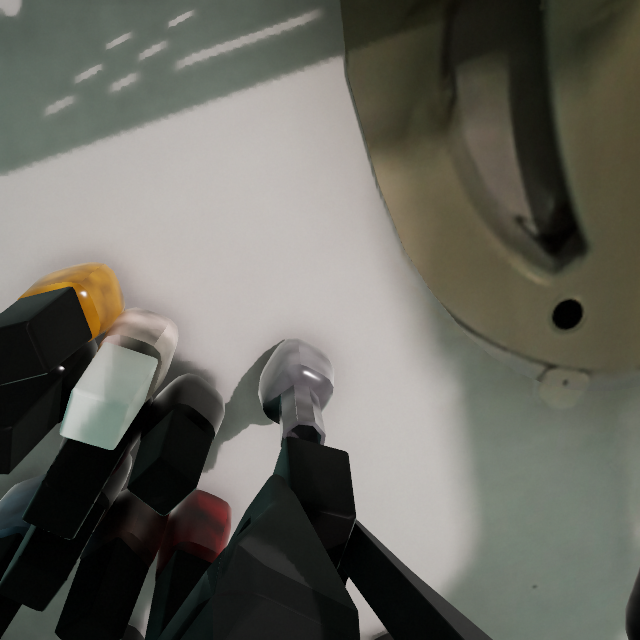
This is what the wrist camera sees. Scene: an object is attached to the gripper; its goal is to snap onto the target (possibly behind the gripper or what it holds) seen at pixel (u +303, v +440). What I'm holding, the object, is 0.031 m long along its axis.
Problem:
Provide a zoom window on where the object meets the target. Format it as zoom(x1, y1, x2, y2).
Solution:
zoom(200, 350, 420, 570)
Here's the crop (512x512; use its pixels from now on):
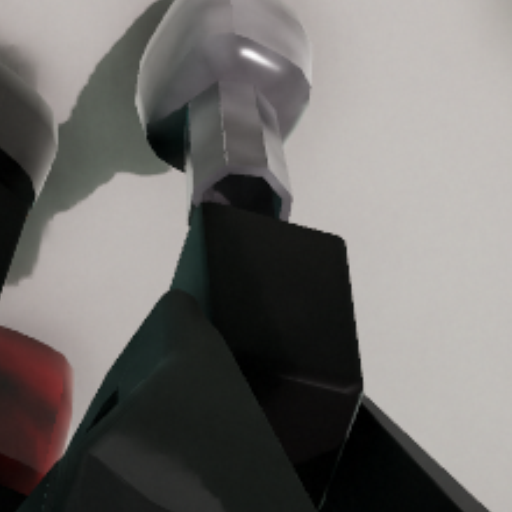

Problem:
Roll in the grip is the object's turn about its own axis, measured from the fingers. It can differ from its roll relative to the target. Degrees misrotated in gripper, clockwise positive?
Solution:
-15°

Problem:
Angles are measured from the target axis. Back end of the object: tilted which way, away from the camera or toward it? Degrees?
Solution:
Toward the camera, 5°

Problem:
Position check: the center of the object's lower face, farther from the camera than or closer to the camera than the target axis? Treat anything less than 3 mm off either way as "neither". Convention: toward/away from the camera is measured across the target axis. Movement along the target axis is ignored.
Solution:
neither

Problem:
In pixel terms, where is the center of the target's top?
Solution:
[240, 211]

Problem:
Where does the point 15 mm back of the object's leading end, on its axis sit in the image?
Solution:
[257, 353]

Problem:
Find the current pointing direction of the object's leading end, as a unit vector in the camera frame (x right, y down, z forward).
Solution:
[-0.07, -0.22, 0.97]

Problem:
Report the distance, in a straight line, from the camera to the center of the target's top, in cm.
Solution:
18.2 cm

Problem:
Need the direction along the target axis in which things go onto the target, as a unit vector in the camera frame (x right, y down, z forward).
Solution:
[-0.09, -0.29, 0.95]

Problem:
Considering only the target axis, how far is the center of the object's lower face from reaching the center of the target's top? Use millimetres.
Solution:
20.0 mm

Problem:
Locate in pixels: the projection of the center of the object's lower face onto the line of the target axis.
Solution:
[249, 291]
